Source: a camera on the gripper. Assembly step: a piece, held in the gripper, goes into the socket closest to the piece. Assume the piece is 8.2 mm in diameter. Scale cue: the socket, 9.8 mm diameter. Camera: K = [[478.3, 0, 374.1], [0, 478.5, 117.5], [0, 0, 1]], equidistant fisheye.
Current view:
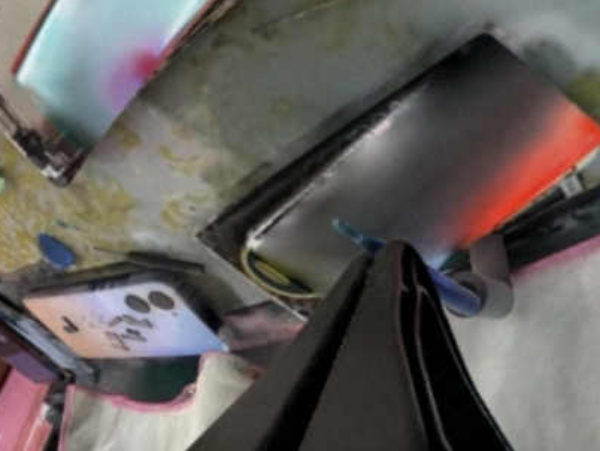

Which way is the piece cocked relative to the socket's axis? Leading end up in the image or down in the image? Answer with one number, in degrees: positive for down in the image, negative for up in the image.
7

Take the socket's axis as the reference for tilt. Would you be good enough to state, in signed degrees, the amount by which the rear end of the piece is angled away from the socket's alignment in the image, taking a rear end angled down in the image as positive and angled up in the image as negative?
-7°

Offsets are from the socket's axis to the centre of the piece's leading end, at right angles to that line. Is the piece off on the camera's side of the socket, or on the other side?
the camera's side

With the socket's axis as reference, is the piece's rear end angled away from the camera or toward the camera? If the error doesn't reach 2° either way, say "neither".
neither

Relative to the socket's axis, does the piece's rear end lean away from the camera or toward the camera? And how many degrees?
toward, 1°
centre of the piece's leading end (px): (469, 304)
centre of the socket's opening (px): (464, 294)
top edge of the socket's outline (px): (467, 280)
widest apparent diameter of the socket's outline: 28 px
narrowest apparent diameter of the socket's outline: 25 px
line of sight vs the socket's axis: 20°
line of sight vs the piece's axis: 19°
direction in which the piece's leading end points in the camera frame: [0.45, 0.50, 0.74]
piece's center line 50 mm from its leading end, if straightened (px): (405, 293)
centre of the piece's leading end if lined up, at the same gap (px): (462, 294)
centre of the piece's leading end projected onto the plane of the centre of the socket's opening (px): (471, 304)
